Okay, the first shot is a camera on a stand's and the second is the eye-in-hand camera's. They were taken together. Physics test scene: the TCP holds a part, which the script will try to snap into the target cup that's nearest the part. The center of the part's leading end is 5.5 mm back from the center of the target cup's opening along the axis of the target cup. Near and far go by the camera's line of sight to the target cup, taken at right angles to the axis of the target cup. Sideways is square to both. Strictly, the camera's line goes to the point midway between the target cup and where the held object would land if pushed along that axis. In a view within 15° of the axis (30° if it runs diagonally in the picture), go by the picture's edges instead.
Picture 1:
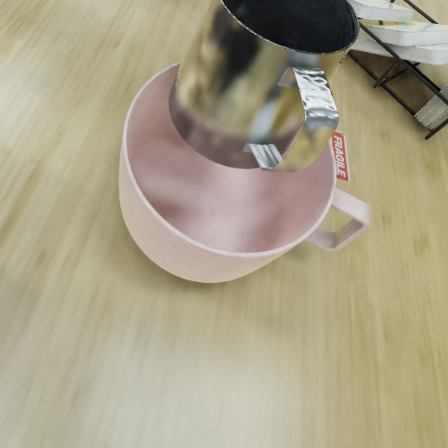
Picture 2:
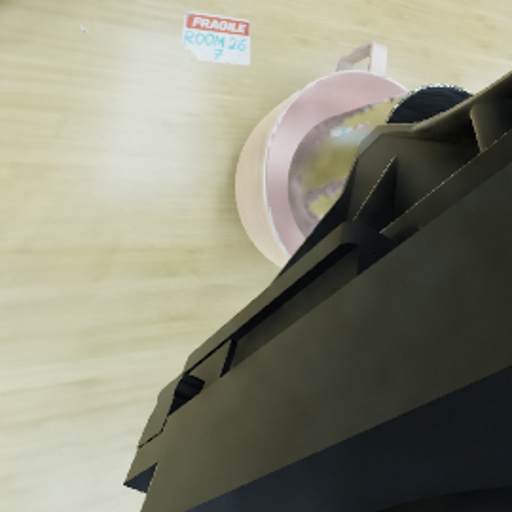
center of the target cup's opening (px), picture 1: x=233, y=139
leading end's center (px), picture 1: x=231, y=112
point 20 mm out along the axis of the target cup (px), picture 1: x=244, y=120
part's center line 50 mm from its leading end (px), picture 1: x=261, y=52
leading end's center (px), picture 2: x=353, y=184
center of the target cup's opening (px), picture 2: x=369, y=175
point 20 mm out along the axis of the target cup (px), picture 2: x=390, y=173
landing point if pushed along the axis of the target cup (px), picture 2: x=348, y=184
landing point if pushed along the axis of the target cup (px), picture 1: x=228, y=117
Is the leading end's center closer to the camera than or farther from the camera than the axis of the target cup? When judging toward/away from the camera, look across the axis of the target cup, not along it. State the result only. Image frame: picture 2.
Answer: closer
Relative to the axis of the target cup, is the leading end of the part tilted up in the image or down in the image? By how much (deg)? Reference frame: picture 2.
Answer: down, 1°
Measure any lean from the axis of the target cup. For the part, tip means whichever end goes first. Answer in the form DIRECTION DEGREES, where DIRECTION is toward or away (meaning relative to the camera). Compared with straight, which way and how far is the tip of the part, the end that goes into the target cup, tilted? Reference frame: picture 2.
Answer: away 3
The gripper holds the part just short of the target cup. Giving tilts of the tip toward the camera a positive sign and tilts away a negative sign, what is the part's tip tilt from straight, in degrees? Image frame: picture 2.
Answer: -3°
